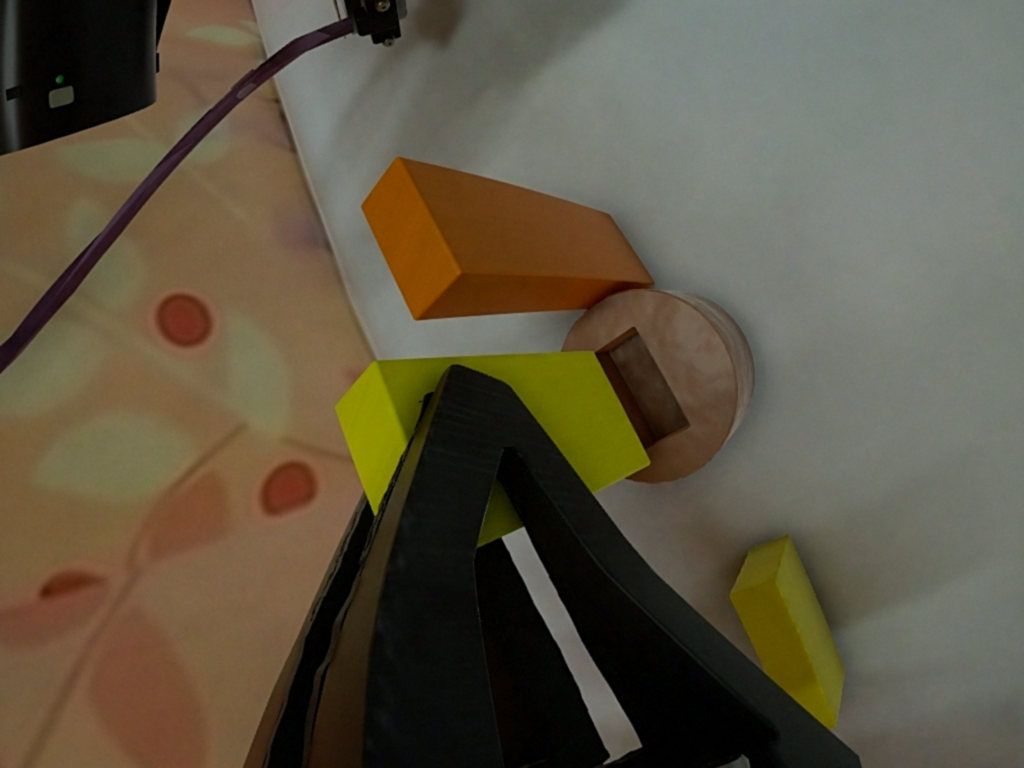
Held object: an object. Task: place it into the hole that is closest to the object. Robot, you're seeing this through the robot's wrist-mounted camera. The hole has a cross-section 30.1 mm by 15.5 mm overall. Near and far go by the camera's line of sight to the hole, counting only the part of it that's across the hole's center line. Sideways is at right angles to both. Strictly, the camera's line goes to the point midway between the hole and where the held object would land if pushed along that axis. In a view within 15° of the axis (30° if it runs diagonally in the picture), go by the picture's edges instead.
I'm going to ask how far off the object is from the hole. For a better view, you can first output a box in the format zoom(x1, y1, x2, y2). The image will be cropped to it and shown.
zoom(280, 280, 710, 710)
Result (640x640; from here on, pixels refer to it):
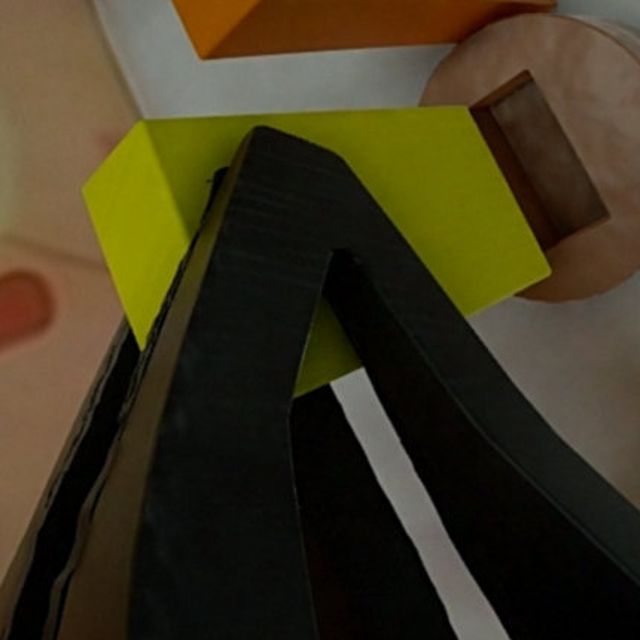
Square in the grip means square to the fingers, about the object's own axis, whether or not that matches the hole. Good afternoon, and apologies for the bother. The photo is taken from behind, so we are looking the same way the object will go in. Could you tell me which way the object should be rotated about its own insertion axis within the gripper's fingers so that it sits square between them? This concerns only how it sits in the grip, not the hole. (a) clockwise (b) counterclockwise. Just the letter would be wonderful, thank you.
b
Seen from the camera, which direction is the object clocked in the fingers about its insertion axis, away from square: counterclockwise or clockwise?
clockwise
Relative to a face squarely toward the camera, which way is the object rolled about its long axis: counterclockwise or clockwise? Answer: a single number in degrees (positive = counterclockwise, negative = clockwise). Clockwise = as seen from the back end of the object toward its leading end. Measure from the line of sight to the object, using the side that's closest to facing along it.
14
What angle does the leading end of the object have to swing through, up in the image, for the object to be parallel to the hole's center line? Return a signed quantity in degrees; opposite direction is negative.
5
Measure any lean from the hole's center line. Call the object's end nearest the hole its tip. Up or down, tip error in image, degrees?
Down 5°
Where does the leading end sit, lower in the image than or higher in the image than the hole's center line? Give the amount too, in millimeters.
lower, 3 mm
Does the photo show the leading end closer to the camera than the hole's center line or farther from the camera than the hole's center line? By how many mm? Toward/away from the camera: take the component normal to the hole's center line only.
farther, 3 mm
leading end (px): [475, 208]
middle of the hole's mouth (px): [535, 163]
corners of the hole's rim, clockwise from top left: [462, 111], [527, 67], [612, 218], [541, 254]
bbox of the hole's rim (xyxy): [462, 67, 612, 254]
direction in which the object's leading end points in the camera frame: [0.64, -0.07, 0.76]
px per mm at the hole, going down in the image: 5.6
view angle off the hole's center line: 24°
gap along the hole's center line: 21 mm
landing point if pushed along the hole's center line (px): [526, 183]
